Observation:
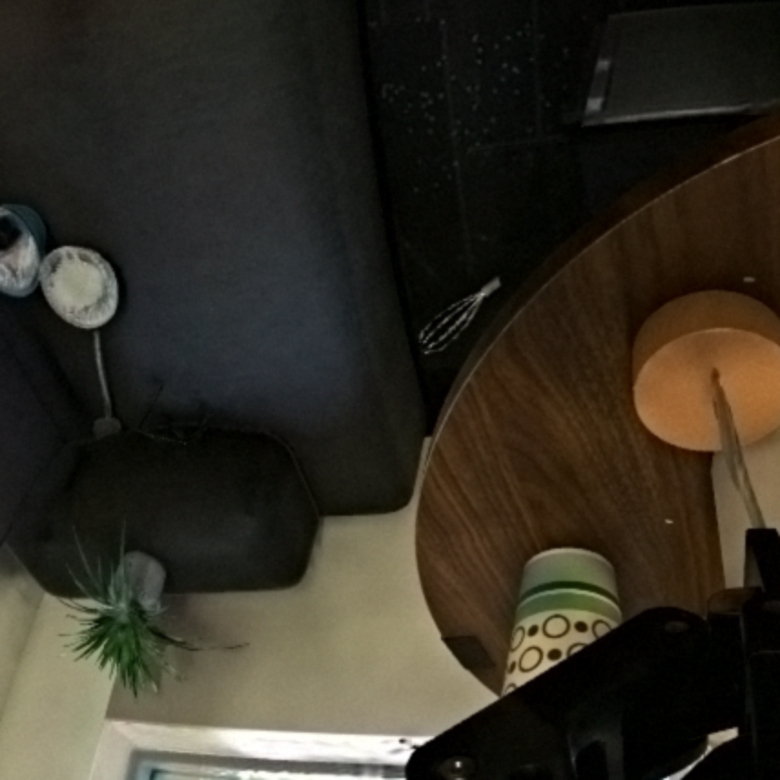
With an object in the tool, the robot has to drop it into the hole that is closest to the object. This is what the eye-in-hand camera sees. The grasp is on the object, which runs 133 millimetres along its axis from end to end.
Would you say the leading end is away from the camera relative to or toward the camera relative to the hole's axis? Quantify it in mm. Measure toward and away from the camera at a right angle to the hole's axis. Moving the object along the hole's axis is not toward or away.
Toward, 23 mm
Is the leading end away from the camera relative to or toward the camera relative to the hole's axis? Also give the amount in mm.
Toward, 23 mm
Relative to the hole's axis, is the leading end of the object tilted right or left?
Left
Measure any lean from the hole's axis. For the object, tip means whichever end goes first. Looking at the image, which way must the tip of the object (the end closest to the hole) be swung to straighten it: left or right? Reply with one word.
right
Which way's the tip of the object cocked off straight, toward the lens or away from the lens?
Away
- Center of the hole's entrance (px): [717, 395]
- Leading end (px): [721, 415]
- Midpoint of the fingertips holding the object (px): [776, 565]
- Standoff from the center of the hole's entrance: 36 mm
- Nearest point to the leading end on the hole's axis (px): [725, 455]
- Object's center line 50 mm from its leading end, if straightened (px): [736, 520]
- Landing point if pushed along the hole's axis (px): [712, 355]
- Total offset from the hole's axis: 23 mm
